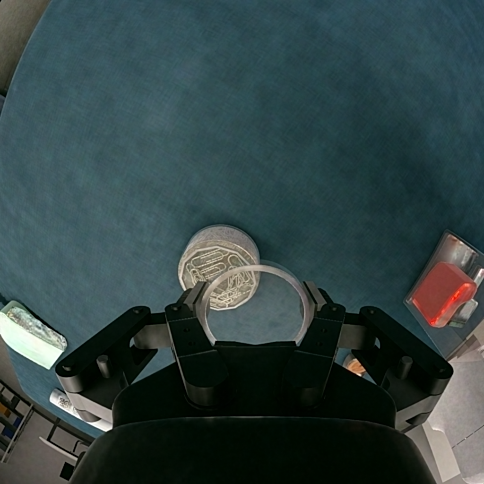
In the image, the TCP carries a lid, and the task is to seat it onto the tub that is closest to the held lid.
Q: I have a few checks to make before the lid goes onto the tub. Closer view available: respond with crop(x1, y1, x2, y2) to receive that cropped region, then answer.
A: crop(140, 160, 380, 400)
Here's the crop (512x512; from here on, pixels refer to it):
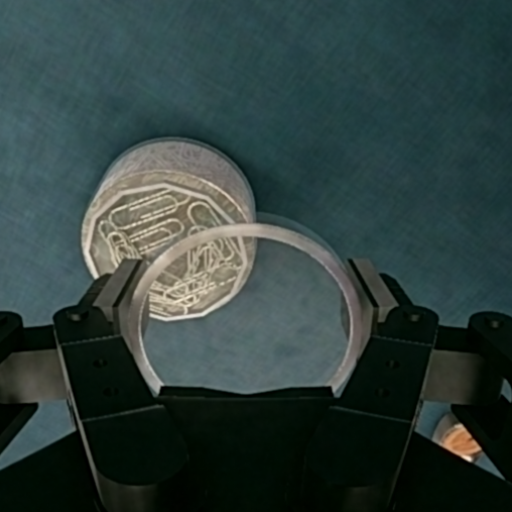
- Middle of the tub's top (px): (164,258)
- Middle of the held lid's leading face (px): (245,316)
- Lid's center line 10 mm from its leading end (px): (245,334)
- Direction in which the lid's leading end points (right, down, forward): [0.05, -0.19, 0.98]
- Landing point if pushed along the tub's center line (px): (244,258)
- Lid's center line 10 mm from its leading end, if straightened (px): (245,341)

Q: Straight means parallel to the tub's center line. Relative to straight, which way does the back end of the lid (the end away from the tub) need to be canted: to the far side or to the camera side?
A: Far side

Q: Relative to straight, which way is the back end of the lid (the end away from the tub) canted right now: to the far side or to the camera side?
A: Camera side

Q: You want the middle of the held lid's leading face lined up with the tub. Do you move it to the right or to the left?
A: Left

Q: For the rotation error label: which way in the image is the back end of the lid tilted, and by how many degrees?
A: Left, 2°

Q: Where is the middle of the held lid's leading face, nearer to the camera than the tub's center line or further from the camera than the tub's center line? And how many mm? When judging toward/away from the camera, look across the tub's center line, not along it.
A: 3.5 mm nearer
